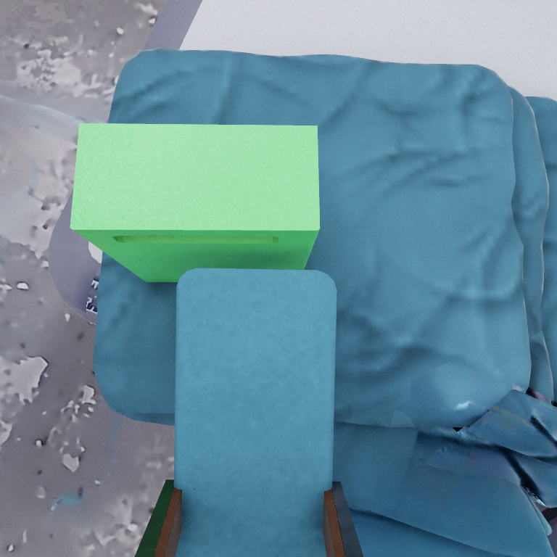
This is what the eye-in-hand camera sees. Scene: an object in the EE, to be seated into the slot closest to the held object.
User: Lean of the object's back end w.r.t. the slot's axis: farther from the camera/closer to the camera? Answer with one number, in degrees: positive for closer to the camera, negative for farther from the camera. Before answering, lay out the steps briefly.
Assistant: If it were straight, the object would be seen about 77° from end-on
It's seen about 91° from end-on
Its back end leans 91 - 77 = 14° farther from the camera, so its leading end points closer to the camera
=> -14

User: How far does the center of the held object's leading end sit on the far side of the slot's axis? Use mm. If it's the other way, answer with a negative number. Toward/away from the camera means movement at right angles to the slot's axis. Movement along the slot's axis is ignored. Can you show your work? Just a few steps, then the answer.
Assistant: Leading end at (257, 269), slot at (197, 239)
Gap along the axis ≈ 10.4 mm
Pushed straight in, it lands at (257, 241)
Its miss has a component of 0.4 px farther from the camera
Scale that way ≈ 0.76 px/mm
Offset = 0.4 / 0.76 = 0.5 mm
=> 0.5
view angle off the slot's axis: 74°
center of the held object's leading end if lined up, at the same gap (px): (196, 267)
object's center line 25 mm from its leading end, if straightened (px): (257, 337)
